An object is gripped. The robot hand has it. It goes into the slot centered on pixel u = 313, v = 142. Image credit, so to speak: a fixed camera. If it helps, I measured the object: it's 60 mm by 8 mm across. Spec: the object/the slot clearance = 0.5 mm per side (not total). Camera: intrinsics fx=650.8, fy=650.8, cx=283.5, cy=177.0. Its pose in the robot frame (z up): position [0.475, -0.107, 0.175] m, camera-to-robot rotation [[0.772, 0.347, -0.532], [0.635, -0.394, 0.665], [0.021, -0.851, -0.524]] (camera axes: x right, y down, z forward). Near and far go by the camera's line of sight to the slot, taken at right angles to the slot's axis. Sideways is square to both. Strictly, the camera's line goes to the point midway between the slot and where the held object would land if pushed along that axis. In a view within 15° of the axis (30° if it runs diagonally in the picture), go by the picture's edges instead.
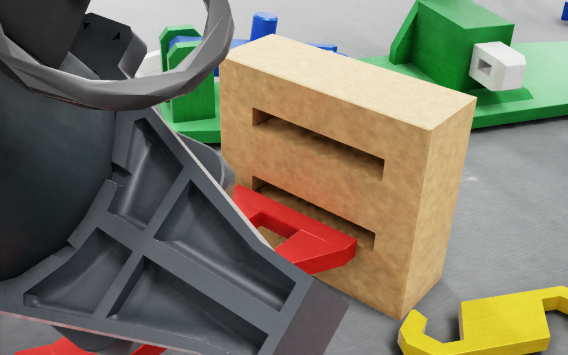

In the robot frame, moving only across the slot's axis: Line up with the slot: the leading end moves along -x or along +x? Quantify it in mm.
5 mm +x
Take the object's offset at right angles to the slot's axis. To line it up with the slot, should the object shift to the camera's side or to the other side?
the camera's side
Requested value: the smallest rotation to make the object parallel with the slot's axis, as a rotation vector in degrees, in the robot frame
[0, 0, 0]
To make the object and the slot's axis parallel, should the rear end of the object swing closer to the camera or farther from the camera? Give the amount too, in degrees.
0°
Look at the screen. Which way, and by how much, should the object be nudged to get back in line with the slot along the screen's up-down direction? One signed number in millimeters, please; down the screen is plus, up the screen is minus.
-20 mm
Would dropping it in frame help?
No
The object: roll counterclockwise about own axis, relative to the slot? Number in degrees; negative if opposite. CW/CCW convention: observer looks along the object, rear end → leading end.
1
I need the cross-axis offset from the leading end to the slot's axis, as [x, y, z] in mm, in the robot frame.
[5.1, 0.0, 34.9]
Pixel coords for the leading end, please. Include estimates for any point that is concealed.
[294, 217]
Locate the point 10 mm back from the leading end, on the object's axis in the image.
[278, 228]
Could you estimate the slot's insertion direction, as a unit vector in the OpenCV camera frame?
[0.63, -0.39, 0.66]
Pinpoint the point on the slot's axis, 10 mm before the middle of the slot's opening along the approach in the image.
[296, 152]
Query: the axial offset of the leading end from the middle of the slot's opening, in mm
3
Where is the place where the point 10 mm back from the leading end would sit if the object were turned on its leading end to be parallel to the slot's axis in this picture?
[278, 228]
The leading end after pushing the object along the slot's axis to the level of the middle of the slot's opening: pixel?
[299, 214]
